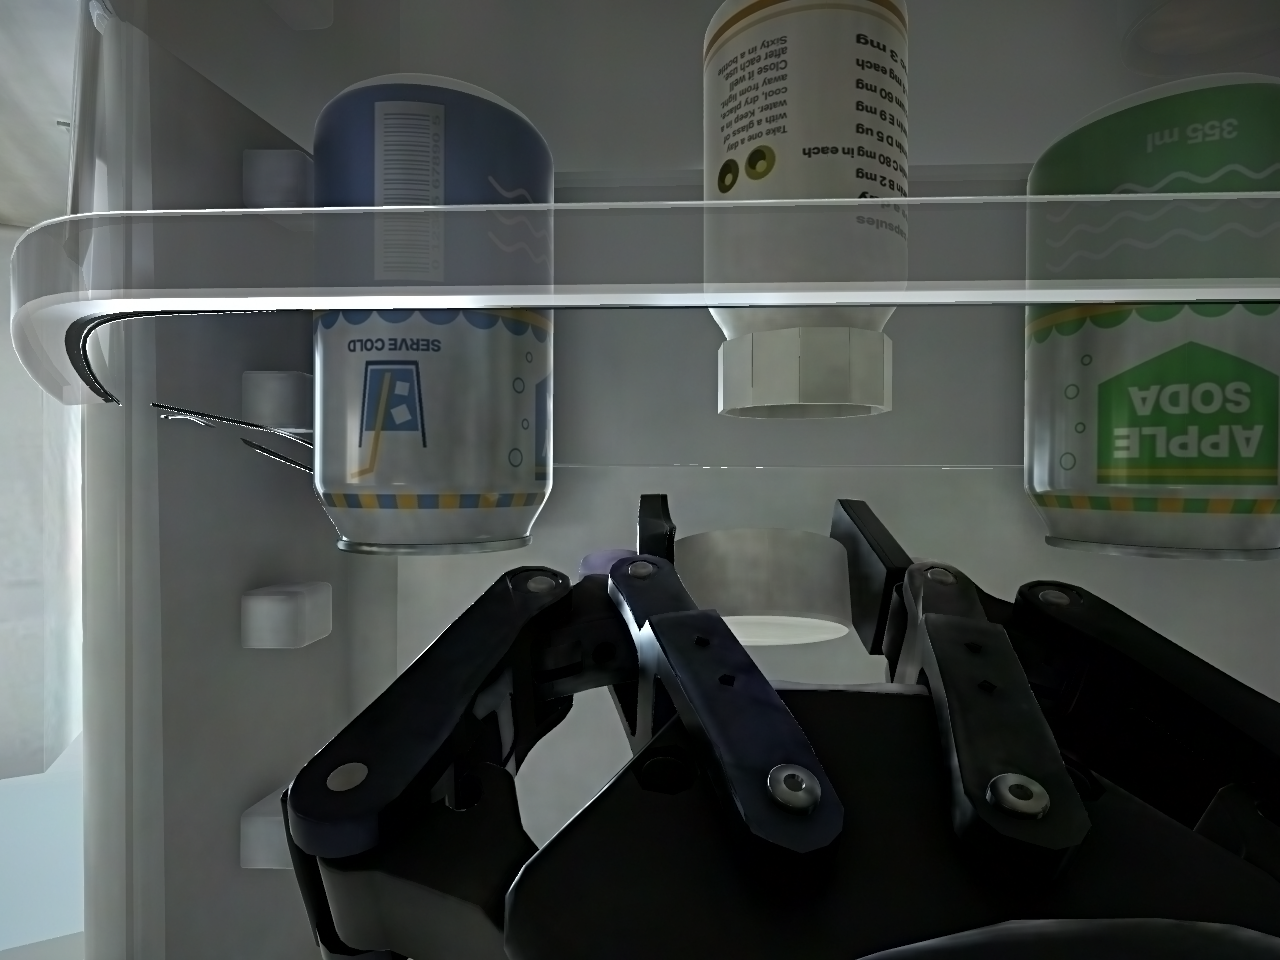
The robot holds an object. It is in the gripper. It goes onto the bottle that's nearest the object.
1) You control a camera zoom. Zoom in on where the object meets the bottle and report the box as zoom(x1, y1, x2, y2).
zoom(510, 260, 970, 720)
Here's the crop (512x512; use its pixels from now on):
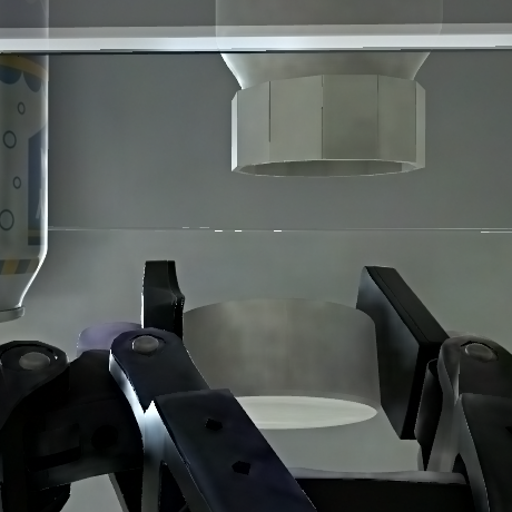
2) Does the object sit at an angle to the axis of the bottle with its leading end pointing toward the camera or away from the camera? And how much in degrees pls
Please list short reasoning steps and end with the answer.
If it were straight, the object would be seen about 97° from end-on
It's seen about 74° from end-on
Its tail end leans 97 - 74 = 23° toward the camera, so its leading end points away from the camera
Final answer: Away, 23 degrees
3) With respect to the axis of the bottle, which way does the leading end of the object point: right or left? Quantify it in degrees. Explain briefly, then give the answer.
Leading end at (269, 328)
10 mm back along its center line: (270, 373)
If it were straight, that would be at (268, 374)
The difference has a component of 2.8 px right
At about 4.69 px/mm, that's 2.8 / 4.69 = 0.6 mm
Its tail end leans asin(0.6 / 10) = 3° that way, so its leading end points left
Final answer: Left, 3 degrees
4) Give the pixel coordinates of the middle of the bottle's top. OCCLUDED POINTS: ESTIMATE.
(325, 170)
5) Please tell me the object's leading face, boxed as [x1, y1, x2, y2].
[168, 297, 374, 352]
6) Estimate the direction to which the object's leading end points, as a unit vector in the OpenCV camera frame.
[0.03, -0.93, 0.37]
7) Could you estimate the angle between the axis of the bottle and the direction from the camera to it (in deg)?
85 degrees
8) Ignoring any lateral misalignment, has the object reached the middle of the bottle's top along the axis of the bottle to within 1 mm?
No
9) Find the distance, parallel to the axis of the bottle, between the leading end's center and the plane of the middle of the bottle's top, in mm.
33.8 mm
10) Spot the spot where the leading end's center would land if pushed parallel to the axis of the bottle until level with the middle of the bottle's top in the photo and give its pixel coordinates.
(270, 173)
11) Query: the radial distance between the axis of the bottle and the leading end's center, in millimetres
13.8 mm
